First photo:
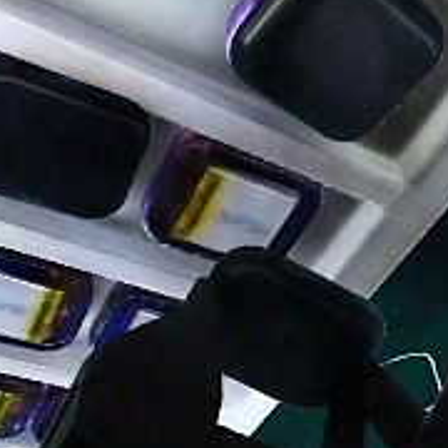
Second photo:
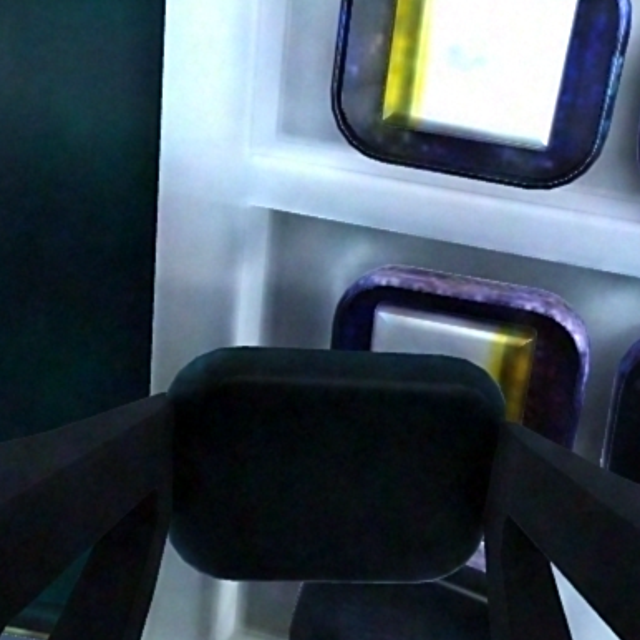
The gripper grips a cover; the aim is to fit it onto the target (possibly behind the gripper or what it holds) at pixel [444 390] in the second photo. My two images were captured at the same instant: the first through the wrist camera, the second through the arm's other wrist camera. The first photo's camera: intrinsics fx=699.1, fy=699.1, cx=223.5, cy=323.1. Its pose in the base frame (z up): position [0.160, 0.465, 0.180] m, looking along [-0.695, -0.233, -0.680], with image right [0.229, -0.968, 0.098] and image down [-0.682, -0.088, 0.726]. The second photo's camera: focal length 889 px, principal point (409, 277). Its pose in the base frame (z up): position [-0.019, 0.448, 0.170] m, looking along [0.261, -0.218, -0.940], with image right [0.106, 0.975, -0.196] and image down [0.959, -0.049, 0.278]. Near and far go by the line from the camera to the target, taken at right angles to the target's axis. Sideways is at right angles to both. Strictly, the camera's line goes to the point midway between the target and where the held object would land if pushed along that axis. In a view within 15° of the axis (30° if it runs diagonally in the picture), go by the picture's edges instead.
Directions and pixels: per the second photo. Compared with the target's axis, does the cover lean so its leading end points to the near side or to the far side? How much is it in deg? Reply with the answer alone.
near side, 1°
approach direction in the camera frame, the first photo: [-0.10, -0.73, 0.68]
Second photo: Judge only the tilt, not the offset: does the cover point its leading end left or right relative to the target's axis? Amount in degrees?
left, 19°
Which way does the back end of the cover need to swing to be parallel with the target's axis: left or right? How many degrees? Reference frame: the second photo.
left, 19°
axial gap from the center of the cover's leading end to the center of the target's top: 38.3 mm
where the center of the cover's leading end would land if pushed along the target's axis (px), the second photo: (392, 367)
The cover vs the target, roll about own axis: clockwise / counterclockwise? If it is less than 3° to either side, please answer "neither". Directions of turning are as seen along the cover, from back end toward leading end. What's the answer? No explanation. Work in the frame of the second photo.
neither
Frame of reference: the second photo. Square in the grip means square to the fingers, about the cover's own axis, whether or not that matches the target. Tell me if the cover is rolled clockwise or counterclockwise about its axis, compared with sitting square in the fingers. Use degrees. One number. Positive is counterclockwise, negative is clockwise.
1
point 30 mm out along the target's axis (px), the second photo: (411, 470)
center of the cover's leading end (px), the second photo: (334, 469)
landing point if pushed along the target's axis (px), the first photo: (260, 235)
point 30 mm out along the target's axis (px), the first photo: (247, 292)
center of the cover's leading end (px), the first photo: (280, 331)
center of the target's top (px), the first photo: (234, 218)
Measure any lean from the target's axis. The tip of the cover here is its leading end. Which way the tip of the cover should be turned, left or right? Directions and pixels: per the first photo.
It should be turned to the left.
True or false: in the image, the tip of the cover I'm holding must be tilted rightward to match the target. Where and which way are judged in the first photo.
False
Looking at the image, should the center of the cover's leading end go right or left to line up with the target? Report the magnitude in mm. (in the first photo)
left, 6.4 mm
